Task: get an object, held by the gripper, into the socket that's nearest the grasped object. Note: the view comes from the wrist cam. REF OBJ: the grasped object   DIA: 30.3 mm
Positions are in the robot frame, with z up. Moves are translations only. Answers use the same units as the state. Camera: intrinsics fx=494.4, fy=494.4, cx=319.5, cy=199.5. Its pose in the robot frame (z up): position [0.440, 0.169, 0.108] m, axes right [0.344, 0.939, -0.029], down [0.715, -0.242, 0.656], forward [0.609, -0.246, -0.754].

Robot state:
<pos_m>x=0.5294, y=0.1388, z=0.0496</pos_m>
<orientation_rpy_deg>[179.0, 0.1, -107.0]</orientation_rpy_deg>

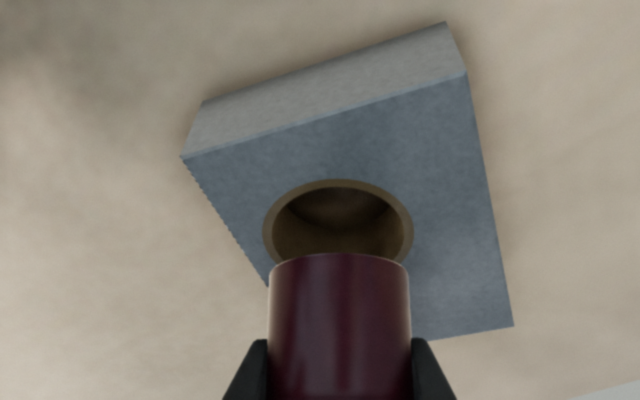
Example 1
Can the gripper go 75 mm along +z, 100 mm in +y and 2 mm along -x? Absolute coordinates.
x=0.5274, y=0.2388, z=0.1246
